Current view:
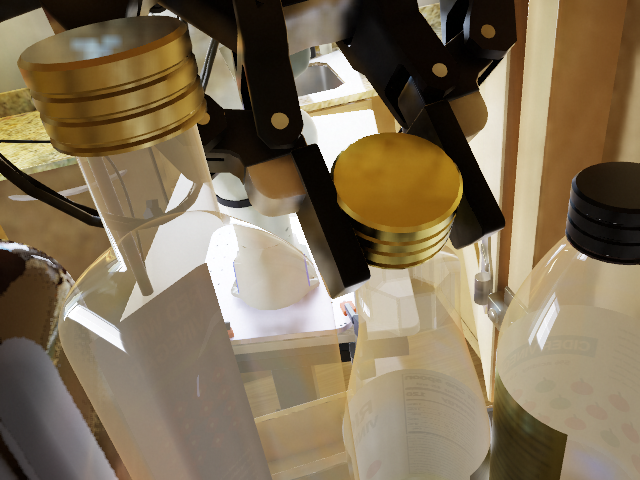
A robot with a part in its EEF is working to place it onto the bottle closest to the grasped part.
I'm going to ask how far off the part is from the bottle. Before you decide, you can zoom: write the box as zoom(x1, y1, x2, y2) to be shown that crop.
zoom(260, 130, 510, 380)
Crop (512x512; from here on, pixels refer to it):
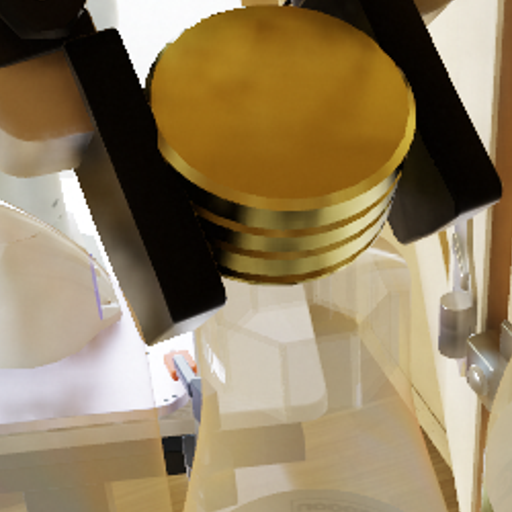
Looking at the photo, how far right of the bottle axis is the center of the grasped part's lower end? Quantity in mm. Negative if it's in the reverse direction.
-3.8
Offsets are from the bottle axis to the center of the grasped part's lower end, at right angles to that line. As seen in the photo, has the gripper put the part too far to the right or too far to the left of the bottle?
It has put it too far to the left.
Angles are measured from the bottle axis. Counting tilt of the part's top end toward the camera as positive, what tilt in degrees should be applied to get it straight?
-19.8°
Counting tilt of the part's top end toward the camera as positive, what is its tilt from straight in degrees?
19.8°
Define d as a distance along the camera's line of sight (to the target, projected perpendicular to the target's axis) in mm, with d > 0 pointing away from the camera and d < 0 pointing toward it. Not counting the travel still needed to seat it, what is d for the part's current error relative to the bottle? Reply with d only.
-2.2
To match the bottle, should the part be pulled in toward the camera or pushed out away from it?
Pushed out
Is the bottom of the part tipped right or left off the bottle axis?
Left
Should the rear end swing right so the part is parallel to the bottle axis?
No
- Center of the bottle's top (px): [298, 279]
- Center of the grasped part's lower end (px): [265, 181]
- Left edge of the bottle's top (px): [189, 286]
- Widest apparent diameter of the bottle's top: 221 px
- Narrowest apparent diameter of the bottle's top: 133 px
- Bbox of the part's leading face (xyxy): [141, 89, 390, 286]
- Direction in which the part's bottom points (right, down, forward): [0.00, 0.58, 0.82]
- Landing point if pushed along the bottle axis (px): [273, 290]
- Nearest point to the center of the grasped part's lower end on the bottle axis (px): [292, 171]
